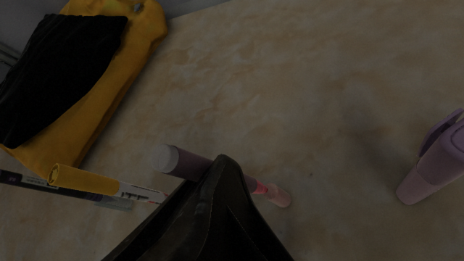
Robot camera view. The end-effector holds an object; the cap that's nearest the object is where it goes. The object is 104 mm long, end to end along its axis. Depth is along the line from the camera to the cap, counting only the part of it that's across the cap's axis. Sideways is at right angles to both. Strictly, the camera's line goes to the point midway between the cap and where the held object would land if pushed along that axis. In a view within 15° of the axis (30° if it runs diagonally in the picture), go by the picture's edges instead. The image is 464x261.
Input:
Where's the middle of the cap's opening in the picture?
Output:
[270, 191]

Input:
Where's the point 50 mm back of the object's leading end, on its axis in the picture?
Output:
[230, 179]

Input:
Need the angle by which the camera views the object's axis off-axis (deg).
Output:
24°

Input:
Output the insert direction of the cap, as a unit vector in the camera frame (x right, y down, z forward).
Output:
[0.41, 0.37, 0.83]

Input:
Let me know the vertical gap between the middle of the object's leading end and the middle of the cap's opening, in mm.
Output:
3.7 mm

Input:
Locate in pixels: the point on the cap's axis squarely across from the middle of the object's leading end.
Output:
[268, 190]

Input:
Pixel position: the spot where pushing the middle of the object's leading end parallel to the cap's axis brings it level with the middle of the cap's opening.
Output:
[267, 191]

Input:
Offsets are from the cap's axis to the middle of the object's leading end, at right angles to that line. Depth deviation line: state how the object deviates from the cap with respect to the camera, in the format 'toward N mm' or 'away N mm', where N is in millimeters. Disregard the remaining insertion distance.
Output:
away 1.9 mm

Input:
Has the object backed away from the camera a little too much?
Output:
Yes

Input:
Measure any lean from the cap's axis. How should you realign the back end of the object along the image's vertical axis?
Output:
Tilt it up

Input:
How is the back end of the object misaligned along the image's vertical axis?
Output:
Tilted down

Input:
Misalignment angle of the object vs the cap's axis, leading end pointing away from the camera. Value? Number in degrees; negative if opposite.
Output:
-4

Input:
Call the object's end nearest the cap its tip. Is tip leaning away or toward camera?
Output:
toward
